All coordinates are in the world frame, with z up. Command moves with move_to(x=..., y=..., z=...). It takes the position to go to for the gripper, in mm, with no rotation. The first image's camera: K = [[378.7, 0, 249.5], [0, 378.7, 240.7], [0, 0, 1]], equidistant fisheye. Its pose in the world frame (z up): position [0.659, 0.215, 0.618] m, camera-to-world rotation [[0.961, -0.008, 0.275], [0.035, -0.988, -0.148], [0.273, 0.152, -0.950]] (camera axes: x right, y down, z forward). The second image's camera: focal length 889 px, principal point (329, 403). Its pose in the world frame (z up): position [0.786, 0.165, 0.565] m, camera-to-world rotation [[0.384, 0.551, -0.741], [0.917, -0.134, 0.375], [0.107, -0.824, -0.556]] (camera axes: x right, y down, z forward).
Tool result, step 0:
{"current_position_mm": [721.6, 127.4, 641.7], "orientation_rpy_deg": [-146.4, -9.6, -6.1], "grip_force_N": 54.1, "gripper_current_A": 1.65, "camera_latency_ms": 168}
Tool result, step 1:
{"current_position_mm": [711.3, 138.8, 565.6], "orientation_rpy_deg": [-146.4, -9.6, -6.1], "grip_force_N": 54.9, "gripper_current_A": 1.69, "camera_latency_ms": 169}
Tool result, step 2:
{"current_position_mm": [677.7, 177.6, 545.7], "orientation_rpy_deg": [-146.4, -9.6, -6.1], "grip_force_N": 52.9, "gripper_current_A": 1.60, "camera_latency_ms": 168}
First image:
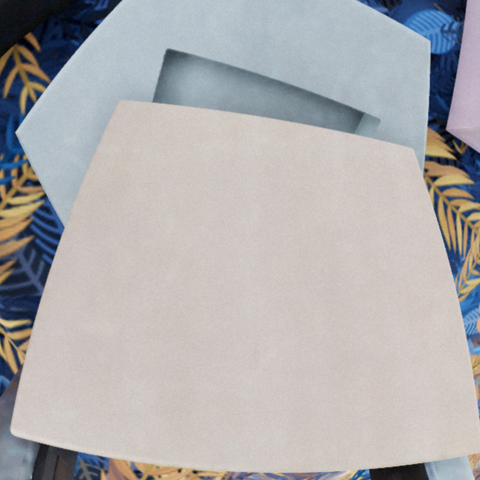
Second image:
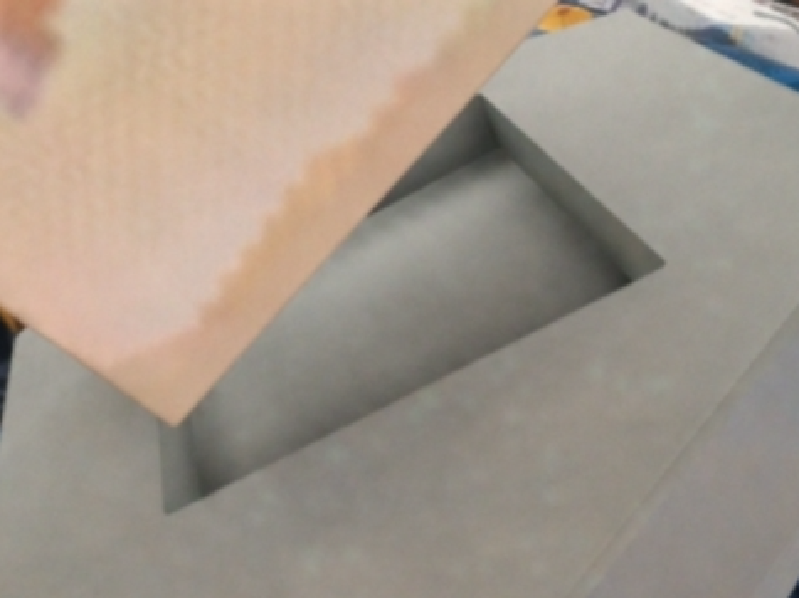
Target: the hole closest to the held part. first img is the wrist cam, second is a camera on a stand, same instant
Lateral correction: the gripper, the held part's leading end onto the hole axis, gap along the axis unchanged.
move_to(x=678.7, y=176.7, z=545.3)
